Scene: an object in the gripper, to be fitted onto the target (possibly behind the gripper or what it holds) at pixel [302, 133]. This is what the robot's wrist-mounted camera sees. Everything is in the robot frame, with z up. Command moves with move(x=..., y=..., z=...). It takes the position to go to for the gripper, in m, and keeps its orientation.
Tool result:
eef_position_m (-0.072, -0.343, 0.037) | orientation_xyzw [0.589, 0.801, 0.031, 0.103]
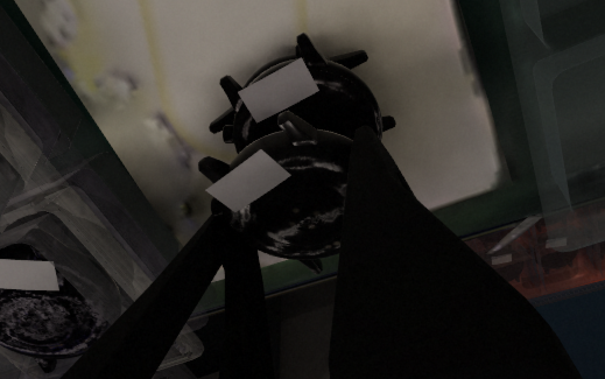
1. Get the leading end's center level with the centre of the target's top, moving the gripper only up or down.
move(x=-0.072, y=-0.343, z=0.028)

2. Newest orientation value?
[0.589, 0.801, 0.031, 0.103]

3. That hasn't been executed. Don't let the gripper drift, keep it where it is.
move(x=-0.072, y=-0.343, z=0.037)
